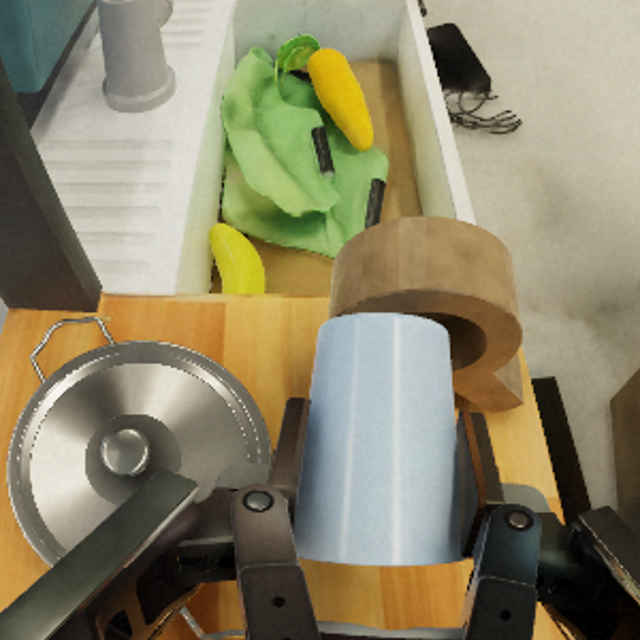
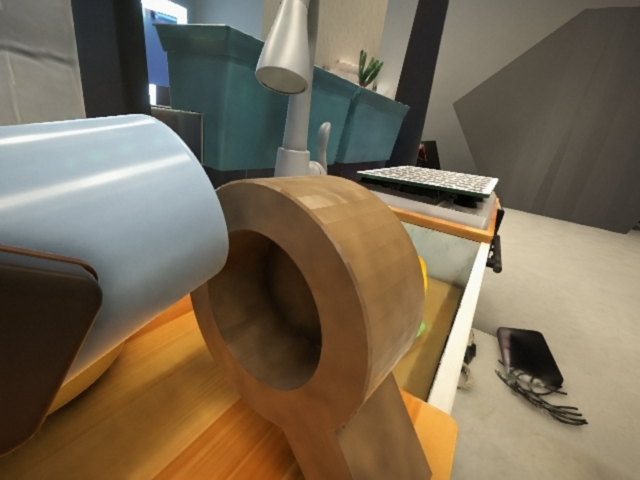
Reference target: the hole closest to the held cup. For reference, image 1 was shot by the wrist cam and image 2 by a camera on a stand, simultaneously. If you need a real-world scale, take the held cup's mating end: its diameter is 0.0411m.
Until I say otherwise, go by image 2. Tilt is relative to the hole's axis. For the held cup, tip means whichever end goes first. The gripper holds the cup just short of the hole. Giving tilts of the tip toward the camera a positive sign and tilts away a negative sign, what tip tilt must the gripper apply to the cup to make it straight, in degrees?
-7°

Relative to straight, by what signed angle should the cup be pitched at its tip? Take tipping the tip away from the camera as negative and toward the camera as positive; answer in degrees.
-7°

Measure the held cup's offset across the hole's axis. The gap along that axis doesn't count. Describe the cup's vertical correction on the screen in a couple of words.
Move it down

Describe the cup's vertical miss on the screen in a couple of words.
Too far up

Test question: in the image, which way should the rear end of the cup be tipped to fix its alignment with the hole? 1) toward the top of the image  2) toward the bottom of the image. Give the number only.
1

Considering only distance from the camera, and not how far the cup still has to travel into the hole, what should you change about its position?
Move it closer to the camera
